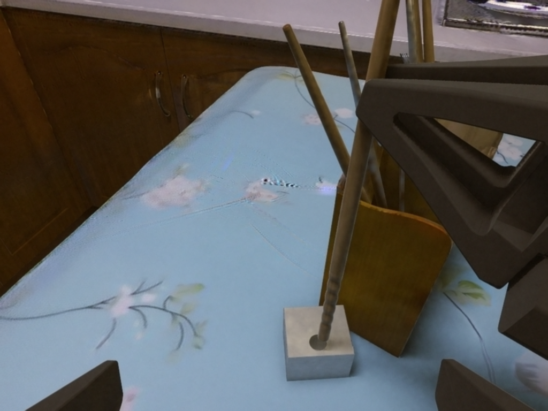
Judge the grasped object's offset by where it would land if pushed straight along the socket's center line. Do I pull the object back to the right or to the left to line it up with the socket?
left
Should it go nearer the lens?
No
